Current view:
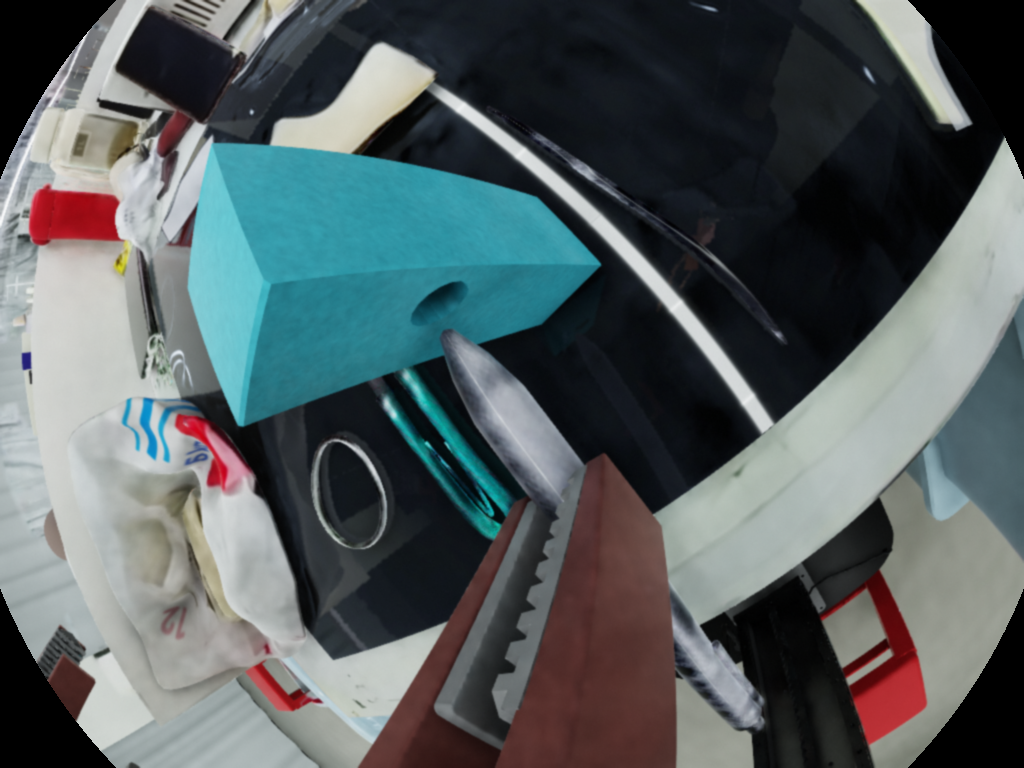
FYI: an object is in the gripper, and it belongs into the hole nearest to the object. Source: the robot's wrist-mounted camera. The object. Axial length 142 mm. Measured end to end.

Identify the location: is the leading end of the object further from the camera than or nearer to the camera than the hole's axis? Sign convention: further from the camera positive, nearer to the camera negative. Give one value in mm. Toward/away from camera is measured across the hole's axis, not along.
5.6
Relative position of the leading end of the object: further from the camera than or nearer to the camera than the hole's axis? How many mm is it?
further, 5.6 mm
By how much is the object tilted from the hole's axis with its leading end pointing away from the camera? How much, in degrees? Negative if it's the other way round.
-7
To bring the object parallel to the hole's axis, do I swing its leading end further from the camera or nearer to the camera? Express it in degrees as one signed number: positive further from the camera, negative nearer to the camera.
7
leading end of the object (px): (442, 329)
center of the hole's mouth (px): (440, 304)
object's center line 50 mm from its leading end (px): (610, 548)
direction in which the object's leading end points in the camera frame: [-0.61, -0.80, 0.00]
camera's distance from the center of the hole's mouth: 6.2 cm
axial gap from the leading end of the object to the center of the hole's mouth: 1.7 mm
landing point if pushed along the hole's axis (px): (437, 322)
